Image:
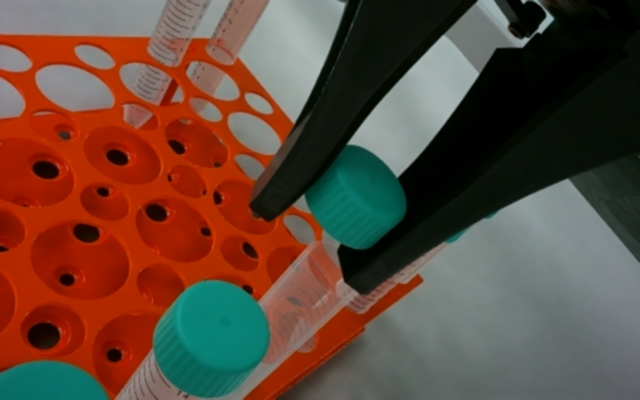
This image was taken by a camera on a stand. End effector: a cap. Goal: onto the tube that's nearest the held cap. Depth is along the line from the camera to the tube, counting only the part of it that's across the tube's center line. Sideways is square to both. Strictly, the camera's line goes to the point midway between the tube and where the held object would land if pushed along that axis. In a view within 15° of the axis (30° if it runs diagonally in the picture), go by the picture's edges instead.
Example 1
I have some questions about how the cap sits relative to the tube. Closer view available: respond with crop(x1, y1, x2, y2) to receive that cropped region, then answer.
crop(200, 100, 470, 370)
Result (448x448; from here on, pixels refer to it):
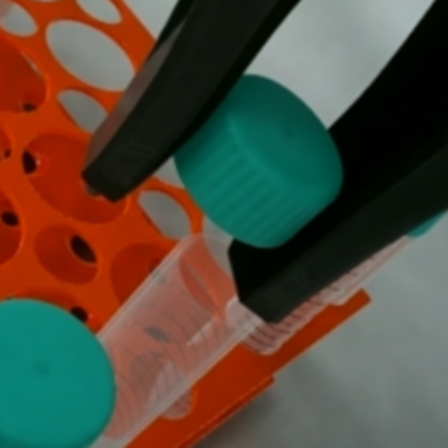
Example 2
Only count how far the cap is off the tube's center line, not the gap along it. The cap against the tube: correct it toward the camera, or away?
away
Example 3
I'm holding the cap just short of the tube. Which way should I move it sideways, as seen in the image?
Right.
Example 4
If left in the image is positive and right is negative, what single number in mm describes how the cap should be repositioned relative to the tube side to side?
-8.3 mm
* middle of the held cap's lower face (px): (235, 179)
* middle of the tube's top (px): (222, 279)
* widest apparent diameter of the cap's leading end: 160 px
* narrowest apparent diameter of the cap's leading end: 88 px
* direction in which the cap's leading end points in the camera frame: [-0.61, 0.56, 0.57]
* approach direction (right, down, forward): [-0.53, 0.62, 0.57]
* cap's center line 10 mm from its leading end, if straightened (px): (279, 131)
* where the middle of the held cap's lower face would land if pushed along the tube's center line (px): (166, 256)
